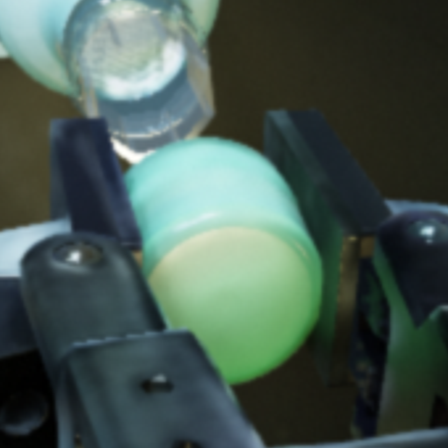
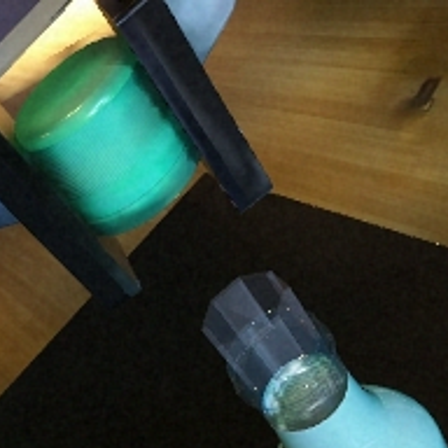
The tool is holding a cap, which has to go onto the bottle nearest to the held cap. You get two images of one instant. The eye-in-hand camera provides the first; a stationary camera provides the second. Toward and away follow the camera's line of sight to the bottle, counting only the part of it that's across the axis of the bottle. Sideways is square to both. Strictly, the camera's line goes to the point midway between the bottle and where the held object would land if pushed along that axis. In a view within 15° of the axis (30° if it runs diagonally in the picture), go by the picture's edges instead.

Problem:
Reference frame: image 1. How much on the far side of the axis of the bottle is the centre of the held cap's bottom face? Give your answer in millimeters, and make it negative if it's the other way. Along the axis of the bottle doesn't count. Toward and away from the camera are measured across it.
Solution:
6.2

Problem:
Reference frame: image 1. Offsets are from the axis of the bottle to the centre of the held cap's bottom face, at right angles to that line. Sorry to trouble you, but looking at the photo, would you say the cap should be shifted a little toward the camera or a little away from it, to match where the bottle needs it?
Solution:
toward
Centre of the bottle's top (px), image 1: [150, 100]
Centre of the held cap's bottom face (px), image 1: [197, 226]
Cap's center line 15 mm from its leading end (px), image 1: [218, 282]
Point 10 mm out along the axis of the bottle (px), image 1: [159, 124]
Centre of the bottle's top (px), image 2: [244, 308]
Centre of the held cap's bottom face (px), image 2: [141, 183]
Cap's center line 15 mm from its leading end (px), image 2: [89, 113]
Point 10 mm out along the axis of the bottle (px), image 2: [221, 276]
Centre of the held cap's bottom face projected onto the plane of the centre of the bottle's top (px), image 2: [227, 299]
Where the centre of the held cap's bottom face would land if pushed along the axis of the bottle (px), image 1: [162, 136]
